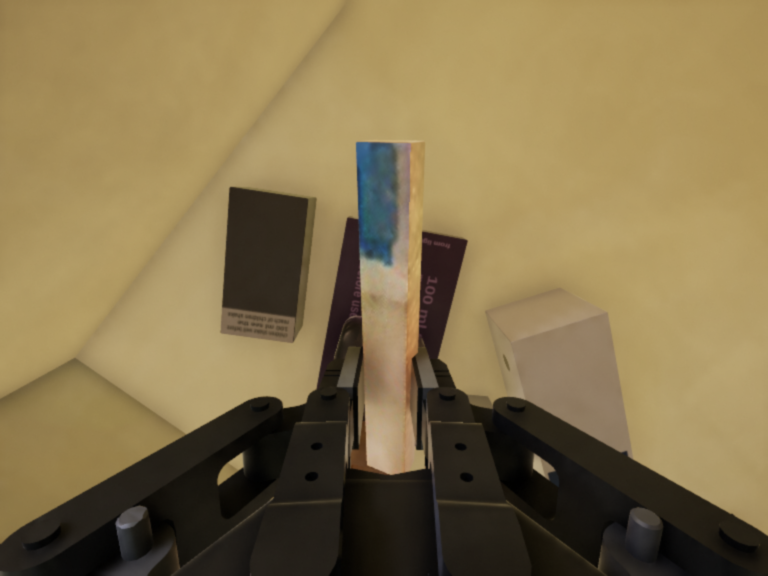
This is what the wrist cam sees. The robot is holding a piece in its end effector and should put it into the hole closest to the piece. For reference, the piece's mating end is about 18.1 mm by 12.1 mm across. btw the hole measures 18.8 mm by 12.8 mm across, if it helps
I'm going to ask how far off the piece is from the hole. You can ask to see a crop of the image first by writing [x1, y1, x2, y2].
[290, 350, 480, 540]
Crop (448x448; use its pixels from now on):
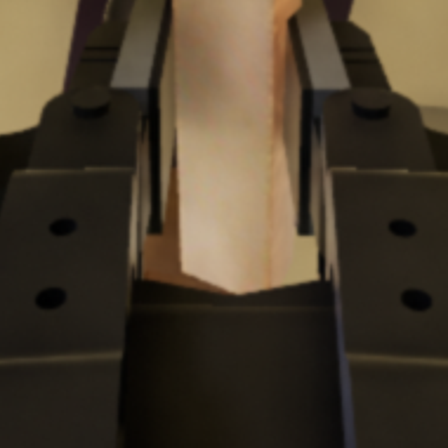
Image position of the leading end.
(237, 266)
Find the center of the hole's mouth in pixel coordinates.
(193, 304)
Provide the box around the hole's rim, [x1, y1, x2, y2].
[140, 268, 244, 343]
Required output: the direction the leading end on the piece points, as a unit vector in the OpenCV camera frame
[0.00, 0.92, 0.40]
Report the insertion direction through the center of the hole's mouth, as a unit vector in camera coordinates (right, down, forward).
[-0.27, 0.93, 0.24]
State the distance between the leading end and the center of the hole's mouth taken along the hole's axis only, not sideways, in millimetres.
5.0 mm
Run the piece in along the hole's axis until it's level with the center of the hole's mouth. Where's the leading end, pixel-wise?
(230, 288)
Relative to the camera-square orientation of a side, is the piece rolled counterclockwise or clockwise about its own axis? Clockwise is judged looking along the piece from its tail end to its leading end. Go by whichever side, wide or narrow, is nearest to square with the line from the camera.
clockwise
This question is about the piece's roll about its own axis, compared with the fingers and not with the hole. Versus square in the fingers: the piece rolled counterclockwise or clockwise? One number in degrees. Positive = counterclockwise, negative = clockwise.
-25.7
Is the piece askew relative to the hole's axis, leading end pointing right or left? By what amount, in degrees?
right, 12.8°
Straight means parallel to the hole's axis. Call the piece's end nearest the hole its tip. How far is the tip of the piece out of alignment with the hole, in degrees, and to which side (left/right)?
12.8 degrees, right
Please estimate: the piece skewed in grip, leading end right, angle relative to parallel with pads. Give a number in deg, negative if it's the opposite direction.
0.0
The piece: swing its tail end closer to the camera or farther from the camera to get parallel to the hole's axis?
farther
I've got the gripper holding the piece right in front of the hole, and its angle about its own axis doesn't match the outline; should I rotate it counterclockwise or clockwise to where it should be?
Rotate it 26.0° counterclockwise.
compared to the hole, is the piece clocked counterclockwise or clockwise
clockwise
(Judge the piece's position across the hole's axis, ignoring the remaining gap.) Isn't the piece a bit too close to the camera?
No
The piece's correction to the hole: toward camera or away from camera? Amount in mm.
Toward camera, 7.8 mm.
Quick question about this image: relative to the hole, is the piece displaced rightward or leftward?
It's displaced rightward.
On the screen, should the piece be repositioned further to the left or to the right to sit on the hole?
It should be repositioned further to the left.
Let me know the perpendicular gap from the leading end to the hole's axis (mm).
9.6 mm
